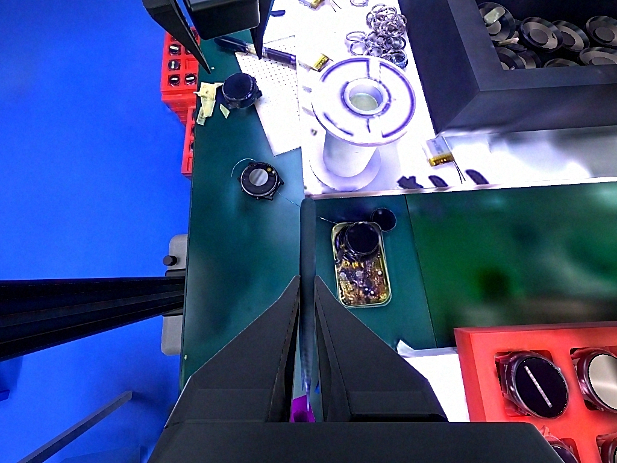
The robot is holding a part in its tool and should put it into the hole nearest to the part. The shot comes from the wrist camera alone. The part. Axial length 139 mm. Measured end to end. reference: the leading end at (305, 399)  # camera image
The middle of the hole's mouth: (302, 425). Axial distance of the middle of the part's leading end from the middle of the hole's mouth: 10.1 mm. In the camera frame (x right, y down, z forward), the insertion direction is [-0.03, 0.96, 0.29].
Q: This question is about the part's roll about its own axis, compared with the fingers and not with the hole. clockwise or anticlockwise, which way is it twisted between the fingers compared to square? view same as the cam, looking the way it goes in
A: anticlockwise
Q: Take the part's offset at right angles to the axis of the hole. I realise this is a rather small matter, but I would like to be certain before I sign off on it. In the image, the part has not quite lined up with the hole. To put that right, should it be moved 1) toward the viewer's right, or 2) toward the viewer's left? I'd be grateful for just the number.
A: 2
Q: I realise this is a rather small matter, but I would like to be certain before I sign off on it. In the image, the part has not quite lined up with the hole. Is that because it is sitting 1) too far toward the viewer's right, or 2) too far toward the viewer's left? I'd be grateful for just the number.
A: 1
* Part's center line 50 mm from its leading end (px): (306, 337)
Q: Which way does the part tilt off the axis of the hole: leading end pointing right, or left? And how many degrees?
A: Right, 1°
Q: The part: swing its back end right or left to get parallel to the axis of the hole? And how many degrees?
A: Right, 1°
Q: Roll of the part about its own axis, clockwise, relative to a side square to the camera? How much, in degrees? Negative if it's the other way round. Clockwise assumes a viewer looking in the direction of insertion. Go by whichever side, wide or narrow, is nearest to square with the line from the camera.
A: -18
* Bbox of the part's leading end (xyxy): [301, 389, 309, 410]
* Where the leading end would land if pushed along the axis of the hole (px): (304, 409)
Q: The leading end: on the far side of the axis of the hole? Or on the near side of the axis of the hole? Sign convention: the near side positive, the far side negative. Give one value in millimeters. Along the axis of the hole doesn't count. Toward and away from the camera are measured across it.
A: -8.6
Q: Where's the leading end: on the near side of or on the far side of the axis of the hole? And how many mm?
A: Far side, 8.6 mm
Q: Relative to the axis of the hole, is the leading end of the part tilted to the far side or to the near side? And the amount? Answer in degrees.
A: Near side, 6°
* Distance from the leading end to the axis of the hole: 8.7 mm
